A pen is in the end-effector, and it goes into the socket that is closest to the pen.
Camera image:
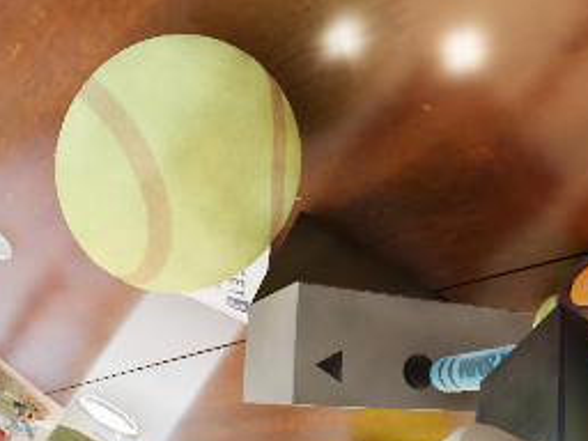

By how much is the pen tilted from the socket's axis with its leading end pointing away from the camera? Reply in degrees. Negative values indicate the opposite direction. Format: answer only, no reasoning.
11
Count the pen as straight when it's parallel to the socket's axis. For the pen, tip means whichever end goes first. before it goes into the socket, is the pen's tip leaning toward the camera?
no
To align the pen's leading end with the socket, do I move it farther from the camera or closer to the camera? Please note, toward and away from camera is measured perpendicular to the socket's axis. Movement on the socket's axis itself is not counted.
Closer
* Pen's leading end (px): [443, 374]
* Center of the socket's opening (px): [419, 371]
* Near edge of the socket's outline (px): [402, 372]
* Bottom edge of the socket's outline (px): [420, 390]
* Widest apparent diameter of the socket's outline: 37 px
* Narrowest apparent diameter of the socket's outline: 32 px
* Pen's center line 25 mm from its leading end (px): [487, 369]
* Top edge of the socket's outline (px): [417, 353]
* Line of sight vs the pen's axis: 21 deg
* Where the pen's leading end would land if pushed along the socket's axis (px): [436, 375]
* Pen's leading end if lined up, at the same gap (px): [426, 371]
